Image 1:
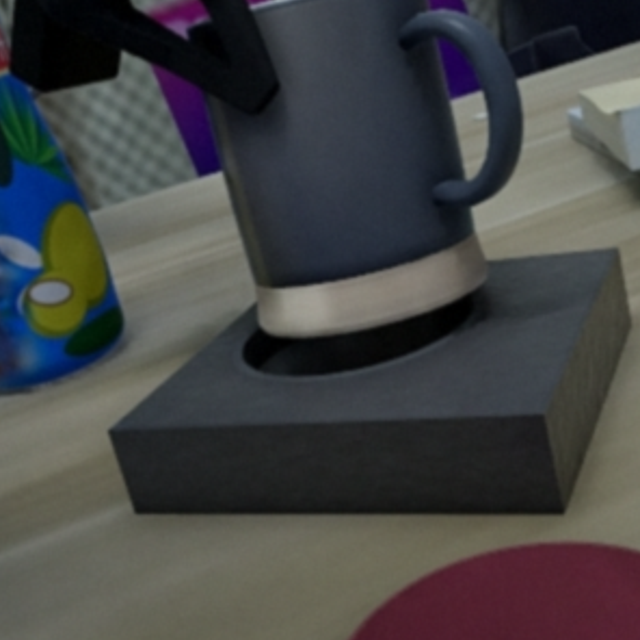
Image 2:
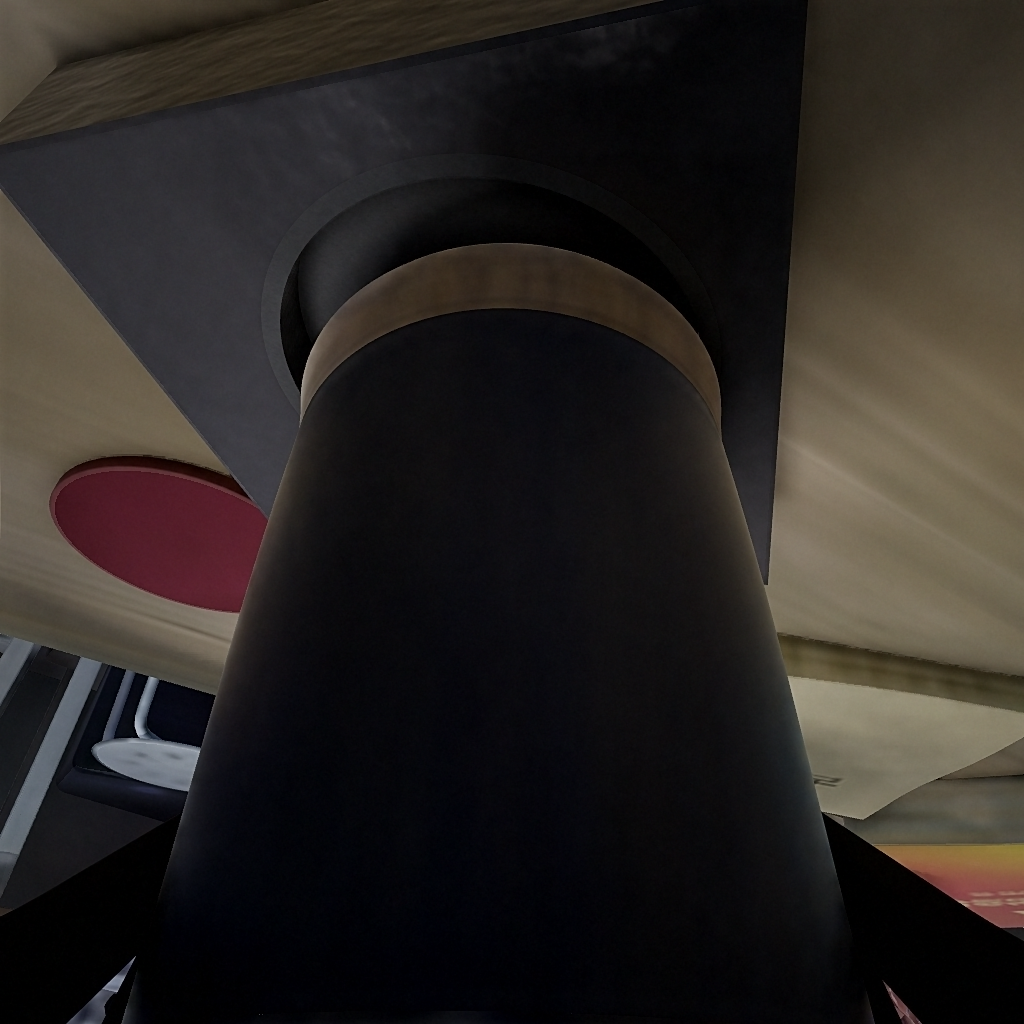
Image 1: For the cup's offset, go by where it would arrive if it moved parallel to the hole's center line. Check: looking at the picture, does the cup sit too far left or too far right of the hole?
Too far right

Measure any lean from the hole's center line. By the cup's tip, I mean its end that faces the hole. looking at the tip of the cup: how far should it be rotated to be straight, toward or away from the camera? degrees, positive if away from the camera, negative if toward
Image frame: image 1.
+6°
